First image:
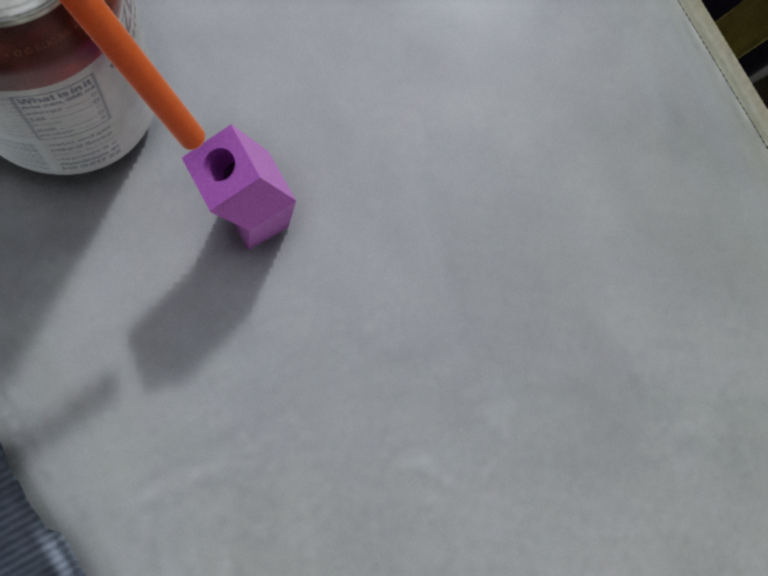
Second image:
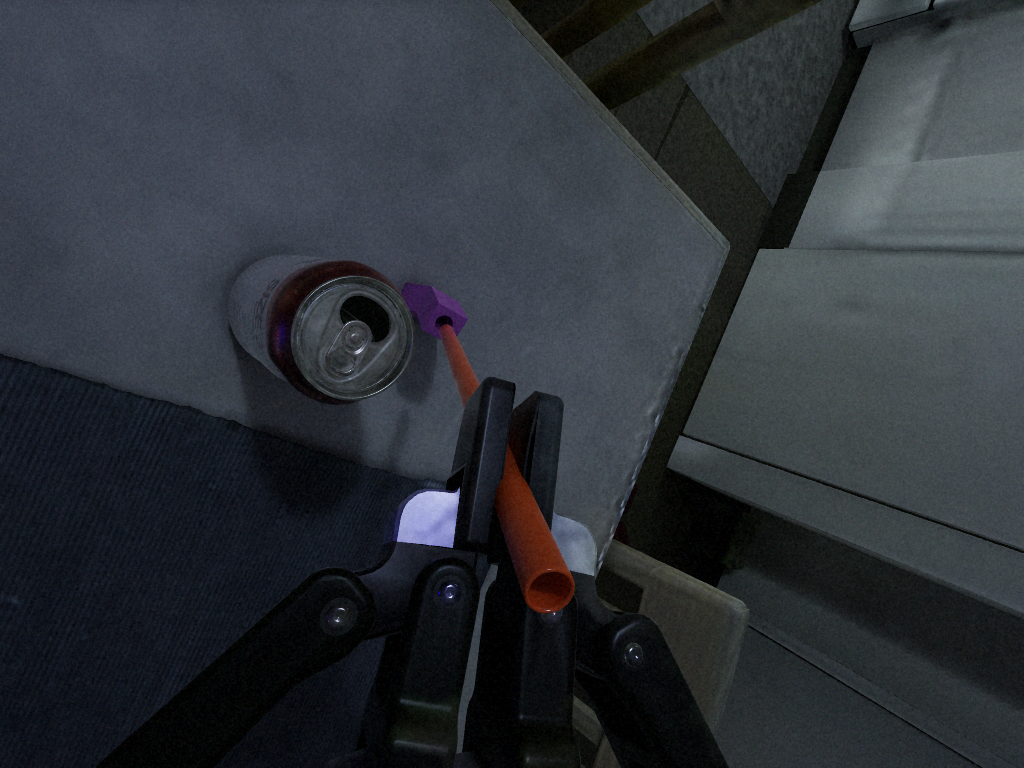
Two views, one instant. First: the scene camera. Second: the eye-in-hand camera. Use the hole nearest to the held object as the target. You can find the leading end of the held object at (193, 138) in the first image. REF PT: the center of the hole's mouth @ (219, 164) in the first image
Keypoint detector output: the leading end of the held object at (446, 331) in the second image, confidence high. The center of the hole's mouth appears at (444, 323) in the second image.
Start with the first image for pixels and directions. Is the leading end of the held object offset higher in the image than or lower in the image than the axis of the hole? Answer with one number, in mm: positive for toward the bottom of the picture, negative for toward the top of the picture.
-3.1
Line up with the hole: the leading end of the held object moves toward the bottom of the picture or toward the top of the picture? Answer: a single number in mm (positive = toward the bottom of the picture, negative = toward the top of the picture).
3.1
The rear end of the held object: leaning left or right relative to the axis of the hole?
right
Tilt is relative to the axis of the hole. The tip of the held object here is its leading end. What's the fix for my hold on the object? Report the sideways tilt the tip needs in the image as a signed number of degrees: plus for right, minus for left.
2°
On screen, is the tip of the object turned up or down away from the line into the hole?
down
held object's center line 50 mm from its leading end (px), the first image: (109, 35)
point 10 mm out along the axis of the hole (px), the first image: (205, 156)
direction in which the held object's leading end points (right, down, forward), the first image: [0.21, 0.35, 0.91]
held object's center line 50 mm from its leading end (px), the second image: (453, 349)
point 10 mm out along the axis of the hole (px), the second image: (446, 330)
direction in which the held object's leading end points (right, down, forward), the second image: [-0.19, -0.27, 0.95]
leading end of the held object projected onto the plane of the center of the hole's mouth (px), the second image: (441, 319)
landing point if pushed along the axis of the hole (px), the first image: (219, 155)
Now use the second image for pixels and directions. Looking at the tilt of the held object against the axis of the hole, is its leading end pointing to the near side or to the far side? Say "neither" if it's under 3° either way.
far side
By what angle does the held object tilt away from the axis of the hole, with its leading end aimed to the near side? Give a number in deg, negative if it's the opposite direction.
-13
